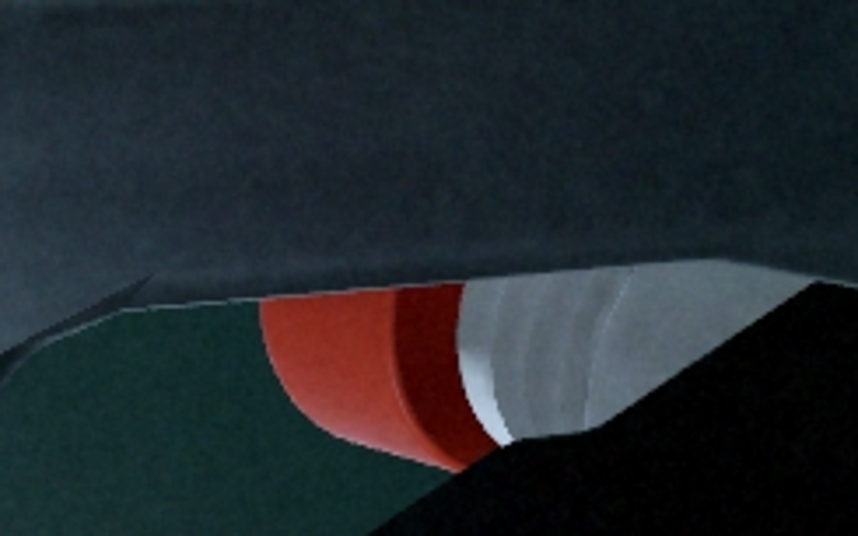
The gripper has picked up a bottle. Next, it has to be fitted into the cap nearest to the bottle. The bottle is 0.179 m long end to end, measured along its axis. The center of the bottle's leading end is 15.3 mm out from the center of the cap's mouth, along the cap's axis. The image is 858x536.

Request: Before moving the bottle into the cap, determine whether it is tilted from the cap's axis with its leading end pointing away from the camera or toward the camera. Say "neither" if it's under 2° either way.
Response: Away
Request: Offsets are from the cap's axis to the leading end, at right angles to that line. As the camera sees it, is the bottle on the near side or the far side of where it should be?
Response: the near side
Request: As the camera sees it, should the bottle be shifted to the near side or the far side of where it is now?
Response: the far side
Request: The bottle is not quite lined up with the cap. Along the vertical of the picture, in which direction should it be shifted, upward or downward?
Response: Downward
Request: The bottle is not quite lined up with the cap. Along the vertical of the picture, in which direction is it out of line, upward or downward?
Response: Upward
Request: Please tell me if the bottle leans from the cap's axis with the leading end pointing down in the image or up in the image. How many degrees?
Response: Up, 8°
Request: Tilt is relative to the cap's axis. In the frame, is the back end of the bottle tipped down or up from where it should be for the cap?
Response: down
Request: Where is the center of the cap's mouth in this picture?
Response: [517, 308]
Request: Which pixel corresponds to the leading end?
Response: [571, 304]
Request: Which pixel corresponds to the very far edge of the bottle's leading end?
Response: [680, 326]
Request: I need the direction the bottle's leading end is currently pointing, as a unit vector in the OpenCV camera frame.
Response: [-0.56, -0.21, 0.80]
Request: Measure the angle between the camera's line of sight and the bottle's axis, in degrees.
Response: 43°
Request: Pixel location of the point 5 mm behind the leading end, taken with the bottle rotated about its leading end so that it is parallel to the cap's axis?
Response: [618, 313]
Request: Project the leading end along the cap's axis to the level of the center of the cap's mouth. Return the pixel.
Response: [439, 279]
